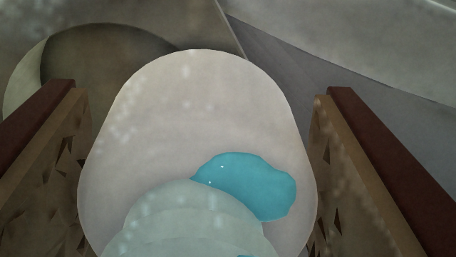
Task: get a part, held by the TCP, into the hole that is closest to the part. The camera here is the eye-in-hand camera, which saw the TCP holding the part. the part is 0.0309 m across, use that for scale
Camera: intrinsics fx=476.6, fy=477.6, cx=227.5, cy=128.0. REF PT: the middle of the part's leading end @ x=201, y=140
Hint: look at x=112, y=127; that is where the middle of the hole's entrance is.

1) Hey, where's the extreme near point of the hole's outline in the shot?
x=117, y=23

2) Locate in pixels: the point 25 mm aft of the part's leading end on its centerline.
x=197, y=234

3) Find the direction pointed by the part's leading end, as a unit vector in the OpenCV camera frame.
[-0.03, -0.42, 0.91]

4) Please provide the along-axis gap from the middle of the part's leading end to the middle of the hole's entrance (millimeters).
4 mm

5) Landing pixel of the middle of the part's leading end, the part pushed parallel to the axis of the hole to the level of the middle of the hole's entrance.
x=200, y=131

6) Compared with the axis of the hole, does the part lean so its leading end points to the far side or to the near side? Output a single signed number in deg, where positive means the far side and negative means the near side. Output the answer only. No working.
-0.9

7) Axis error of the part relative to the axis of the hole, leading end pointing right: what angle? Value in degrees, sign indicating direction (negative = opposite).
3.7

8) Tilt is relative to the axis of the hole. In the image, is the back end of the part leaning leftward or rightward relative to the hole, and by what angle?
Leftward, 3.7°
